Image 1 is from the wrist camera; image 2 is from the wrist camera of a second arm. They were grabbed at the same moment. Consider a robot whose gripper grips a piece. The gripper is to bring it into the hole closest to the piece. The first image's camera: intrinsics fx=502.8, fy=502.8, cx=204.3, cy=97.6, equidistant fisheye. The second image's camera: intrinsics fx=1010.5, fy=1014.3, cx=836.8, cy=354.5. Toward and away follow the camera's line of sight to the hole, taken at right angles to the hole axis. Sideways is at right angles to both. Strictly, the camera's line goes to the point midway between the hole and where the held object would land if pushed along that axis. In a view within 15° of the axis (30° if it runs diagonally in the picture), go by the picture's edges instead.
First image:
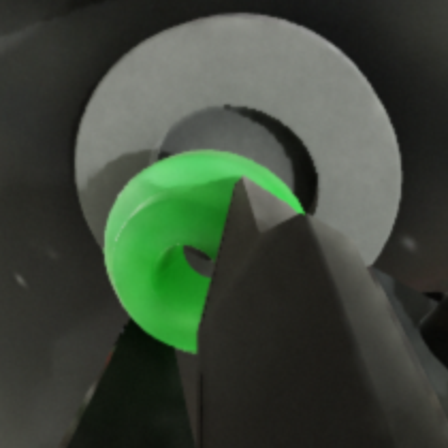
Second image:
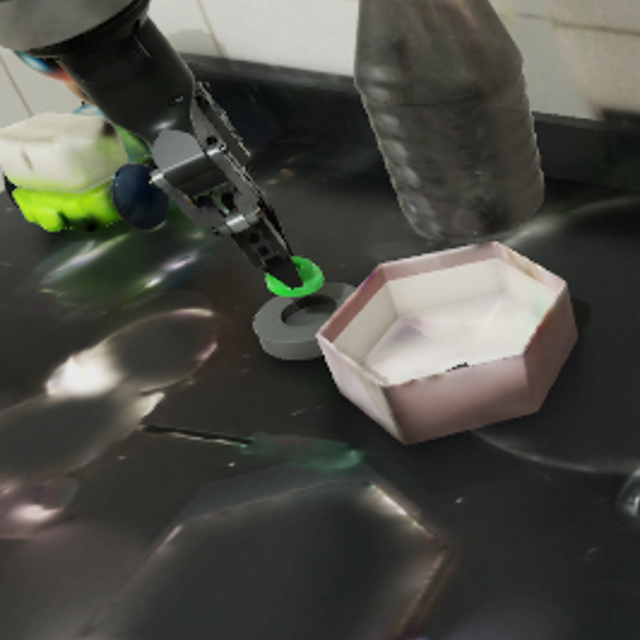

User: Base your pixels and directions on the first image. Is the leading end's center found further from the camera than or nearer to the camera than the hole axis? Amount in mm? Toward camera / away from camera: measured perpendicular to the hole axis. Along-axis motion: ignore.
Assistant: Further, 0.6 mm

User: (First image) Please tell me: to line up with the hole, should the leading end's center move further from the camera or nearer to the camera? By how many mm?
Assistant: Nearer, 0.6 mm

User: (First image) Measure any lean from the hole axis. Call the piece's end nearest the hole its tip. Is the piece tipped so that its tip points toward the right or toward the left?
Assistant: Its tip points toward the right.

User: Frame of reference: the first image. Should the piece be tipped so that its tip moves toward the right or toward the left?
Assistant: Its tip should move toward the left.

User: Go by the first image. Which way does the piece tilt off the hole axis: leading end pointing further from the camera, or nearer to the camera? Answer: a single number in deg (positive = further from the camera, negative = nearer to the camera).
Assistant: 7
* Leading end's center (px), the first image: [212, 250]
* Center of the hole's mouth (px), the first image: [230, 190]
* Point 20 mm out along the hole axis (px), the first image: [212, 238]
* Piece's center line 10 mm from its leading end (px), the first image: [191, 273]
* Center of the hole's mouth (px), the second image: [308, 310]
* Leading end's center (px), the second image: [295, 282]
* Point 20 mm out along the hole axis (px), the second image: [298, 286]
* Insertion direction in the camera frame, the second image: [0.01, 0.77, 0.63]
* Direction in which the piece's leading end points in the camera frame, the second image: [-0.19, 0.78, 0.59]
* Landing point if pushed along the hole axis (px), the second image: [307, 310]
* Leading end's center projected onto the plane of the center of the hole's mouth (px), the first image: [232, 194]

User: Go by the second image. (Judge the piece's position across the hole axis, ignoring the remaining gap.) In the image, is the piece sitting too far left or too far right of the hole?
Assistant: Left
